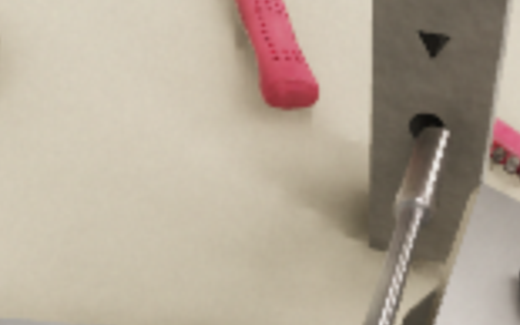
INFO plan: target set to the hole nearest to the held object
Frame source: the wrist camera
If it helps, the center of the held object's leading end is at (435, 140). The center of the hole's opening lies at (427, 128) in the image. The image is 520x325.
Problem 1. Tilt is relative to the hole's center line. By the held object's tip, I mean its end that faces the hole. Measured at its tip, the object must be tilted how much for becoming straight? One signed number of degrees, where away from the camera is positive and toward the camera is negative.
-3°
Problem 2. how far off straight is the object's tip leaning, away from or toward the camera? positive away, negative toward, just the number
+3°
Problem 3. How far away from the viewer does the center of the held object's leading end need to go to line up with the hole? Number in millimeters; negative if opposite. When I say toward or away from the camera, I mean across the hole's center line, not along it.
+3.5
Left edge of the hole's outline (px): (409, 122)
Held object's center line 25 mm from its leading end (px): (418, 194)
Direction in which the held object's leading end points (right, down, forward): [0.21, -0.56, 0.81]
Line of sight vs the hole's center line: 38°
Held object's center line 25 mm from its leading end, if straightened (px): (417, 197)
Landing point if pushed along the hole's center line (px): (440, 123)
